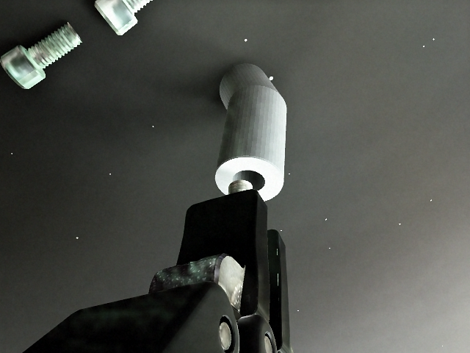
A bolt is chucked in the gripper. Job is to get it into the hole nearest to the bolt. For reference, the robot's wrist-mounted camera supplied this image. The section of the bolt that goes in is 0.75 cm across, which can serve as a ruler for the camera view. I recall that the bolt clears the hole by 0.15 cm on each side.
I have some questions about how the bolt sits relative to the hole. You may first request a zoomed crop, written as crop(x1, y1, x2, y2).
crop(180, 130, 280, 230)
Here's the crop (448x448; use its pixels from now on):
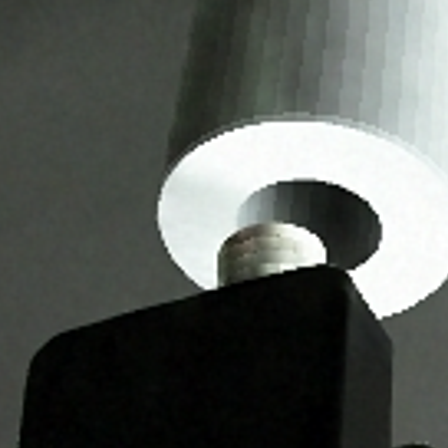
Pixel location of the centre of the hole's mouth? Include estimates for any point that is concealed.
x=309, y=229
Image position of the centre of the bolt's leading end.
x=271, y=260
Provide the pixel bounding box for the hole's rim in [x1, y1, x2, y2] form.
[235, 178, 382, 277]
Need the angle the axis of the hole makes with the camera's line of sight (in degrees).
49
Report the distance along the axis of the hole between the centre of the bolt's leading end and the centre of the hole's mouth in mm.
5 mm
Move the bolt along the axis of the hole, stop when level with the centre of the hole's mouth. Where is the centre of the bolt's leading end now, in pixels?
x=278, y=207
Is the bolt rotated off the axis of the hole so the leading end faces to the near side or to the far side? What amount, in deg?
2° to the far side
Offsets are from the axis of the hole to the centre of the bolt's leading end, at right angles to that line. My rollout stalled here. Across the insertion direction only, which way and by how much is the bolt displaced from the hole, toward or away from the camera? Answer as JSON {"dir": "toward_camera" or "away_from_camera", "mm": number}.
{"dir": "toward_camera", "mm": 2}
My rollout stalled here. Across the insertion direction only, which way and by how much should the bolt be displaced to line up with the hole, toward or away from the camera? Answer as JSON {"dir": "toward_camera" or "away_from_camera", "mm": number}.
{"dir": "away_from_camera", "mm": 2}
